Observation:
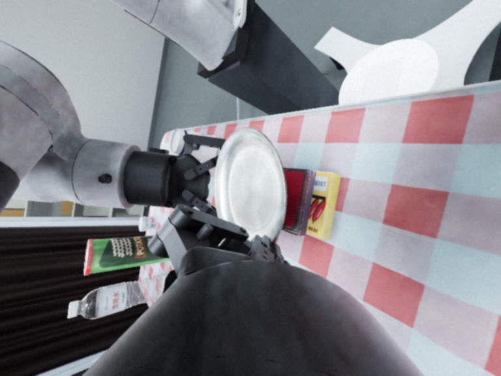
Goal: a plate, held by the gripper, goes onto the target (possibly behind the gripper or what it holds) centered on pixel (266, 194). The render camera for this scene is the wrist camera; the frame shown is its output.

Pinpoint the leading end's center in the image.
(251, 191)
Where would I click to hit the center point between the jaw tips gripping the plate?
(264, 250)
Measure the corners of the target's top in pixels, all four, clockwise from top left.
(242, 163), (311, 169), (299, 237), (234, 211)
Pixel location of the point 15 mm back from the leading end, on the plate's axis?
(240, 192)
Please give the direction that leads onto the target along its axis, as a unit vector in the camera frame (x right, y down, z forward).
[0.73, 0.11, 0.67]
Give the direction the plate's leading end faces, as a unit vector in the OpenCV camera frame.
[0.82, -0.03, 0.57]
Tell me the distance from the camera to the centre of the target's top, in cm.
26.6 cm
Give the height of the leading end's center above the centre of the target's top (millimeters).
46 mm
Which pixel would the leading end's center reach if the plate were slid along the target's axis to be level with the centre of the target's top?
(276, 195)
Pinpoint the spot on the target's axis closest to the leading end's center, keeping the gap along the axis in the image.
(240, 191)
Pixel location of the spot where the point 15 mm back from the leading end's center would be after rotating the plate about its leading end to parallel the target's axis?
(241, 190)
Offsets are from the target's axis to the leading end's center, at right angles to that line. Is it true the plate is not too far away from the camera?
Yes
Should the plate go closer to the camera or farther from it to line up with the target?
Farther
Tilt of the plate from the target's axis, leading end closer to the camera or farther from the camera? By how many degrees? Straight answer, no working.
Closer, 7 deg
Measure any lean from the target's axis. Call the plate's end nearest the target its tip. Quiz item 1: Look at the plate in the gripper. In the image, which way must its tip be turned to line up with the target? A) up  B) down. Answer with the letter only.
B
